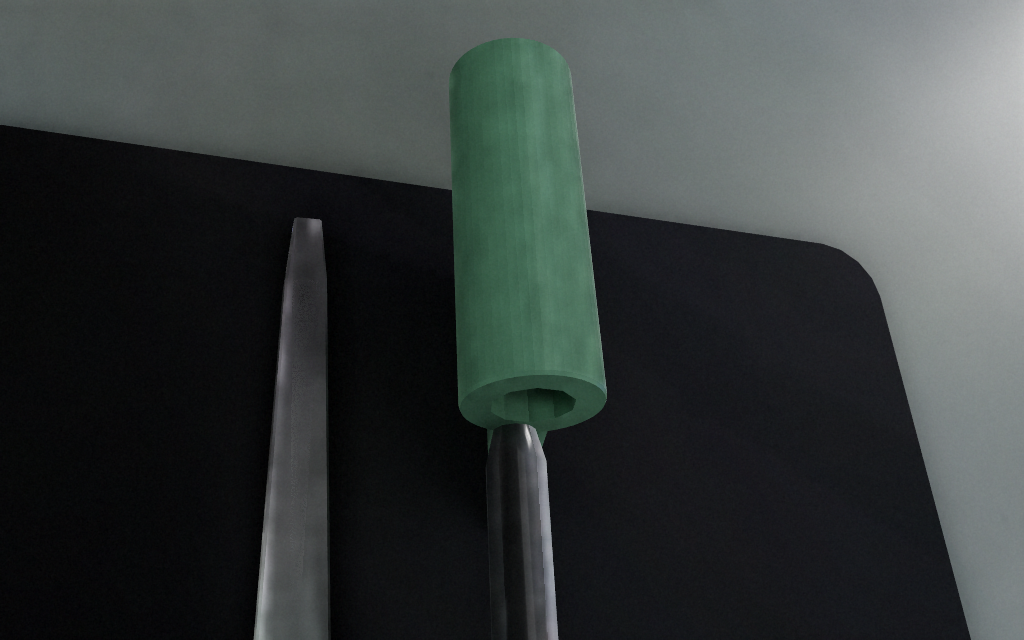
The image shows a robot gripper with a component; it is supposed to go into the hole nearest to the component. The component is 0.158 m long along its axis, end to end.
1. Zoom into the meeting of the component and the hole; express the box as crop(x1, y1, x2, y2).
crop(390, 300, 660, 570)
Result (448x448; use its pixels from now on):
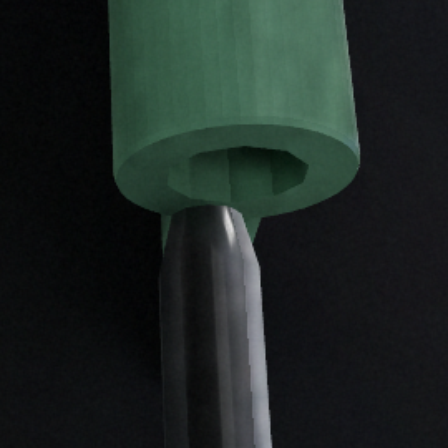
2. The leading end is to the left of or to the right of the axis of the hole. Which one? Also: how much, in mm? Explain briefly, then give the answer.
Leading end at x=205, y=218, hole at x=237, y=175
Gap along the axis ≈ 2.8 mm
Pushed straight in, it lands at x=204, y=186
Its miss has a component of 34.1 px left
Scale that way ≈ 12.08 px/mm
Offset = 34.1 / 12.08 = 2.8 mm
=> Left, 2.8 mm
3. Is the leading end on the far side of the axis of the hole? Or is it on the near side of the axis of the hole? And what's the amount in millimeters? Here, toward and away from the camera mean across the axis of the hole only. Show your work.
Leading end at x=205, y=218, hole at x=237, y=175
Gap along the axis ≈ 2.8 mm
Pushed straight in, it lands at x=204, y=186
Its miss has a component of 8.8 px to the far side
Scale that way ≈ 4.68 px/mm
Offset = 8.8 / 4.68 = 1.9 mm
=> Far side, 1.9 mm
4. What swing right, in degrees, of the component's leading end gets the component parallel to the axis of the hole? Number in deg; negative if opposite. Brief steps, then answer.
Leading end at x=205, y=218
10 mm back along its center line: x=211, y=336
If it were straight, that would be at x=212, y=336
The difference has a component of 1.0 px left
At about 12.6 px/mm, that's 1.0 / 12.6 = 0.1 mm
Its rear end leans asin(0.1 / 10) = 1° that way, so its leading end points right
=> -1
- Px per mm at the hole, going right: 12.2
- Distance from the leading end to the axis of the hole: 3.4 mm
